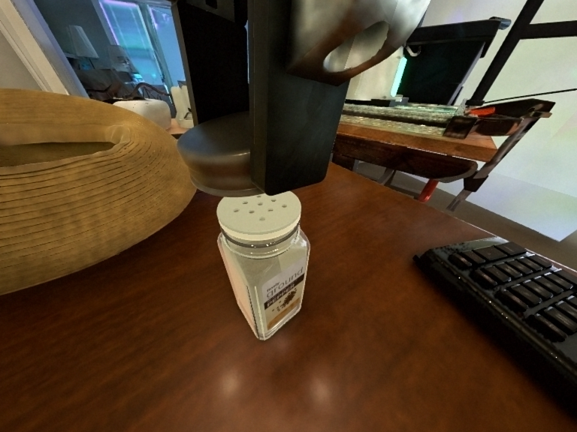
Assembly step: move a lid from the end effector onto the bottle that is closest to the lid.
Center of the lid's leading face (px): (253, 160)
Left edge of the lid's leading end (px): (192, 171)
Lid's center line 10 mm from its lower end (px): (246, 132)
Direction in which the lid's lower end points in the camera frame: [0.09, 0.70, 0.70]
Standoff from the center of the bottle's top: 22.7 mm
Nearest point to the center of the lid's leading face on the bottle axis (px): (255, 156)
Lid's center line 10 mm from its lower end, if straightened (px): (250, 131)
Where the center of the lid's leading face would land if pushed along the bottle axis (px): (258, 209)
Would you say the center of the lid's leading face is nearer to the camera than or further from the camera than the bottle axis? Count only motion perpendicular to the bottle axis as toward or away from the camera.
Nearer
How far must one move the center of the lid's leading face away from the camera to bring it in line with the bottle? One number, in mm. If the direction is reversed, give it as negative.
4.7
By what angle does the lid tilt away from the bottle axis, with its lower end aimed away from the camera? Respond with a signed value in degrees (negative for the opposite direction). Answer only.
5
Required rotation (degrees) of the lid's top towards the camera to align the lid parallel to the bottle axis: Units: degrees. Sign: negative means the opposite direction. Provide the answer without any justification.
-5
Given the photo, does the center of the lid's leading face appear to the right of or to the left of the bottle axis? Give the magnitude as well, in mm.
1.0 mm left
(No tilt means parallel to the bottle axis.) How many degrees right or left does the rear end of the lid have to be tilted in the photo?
8° right.
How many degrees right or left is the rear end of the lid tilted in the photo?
8° left.
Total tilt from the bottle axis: 10°
